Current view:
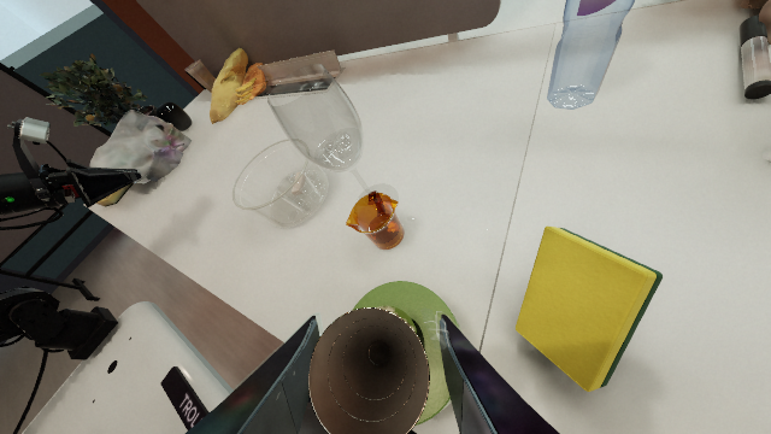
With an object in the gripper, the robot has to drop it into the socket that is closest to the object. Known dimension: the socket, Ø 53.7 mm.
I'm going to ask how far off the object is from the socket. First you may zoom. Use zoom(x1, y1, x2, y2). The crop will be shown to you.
zoom(220, 174, 480, 434)
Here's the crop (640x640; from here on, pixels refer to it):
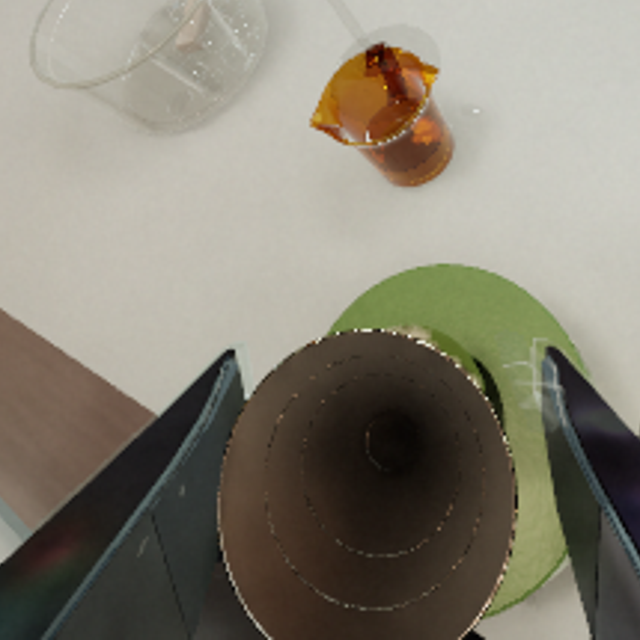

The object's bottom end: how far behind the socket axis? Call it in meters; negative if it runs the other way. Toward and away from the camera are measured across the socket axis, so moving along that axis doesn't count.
-0.0007

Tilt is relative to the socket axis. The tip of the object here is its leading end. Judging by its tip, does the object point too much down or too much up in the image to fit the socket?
up

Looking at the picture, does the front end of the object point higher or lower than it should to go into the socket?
higher

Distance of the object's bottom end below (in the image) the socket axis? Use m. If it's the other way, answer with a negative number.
-0.0013

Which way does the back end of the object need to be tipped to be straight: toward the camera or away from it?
The back end needs to be tipped away from the camera.
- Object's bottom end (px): [410, 406]
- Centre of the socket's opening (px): [434, 418]
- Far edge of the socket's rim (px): [372, 398]
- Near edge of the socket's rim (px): [503, 439]
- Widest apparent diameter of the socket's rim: 160 px
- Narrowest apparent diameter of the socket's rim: 135 px
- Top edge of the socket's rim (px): [451, 345]
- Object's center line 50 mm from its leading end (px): [400, 424]
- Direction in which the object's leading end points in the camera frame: [0.06, 0.37, 0.93]
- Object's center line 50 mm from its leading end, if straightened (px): [347, 386]
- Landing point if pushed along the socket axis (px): [437, 415]
